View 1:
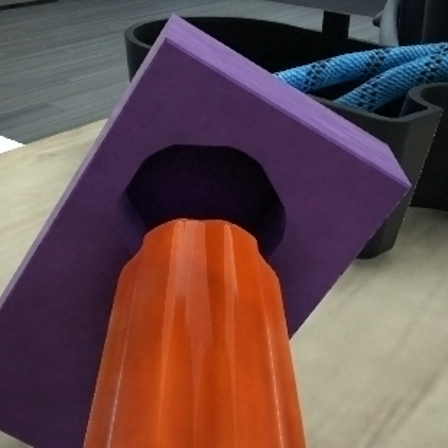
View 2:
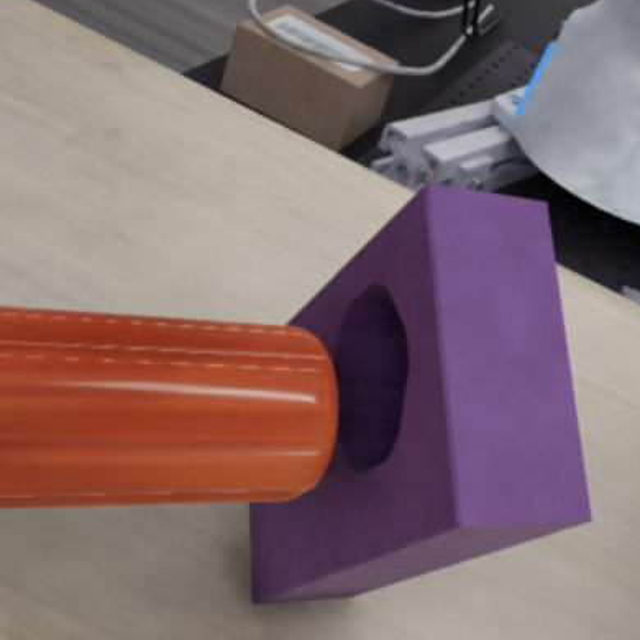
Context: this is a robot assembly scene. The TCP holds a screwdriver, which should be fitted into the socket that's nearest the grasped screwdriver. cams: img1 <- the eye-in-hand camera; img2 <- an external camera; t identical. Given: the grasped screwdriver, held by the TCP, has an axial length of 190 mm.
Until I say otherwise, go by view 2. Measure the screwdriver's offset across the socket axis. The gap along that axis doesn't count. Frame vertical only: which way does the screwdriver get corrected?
Toward the top

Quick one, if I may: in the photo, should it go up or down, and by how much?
Up, 6 mm

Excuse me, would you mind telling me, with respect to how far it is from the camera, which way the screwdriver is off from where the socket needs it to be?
Too far from the camera

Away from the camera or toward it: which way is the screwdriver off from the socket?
away
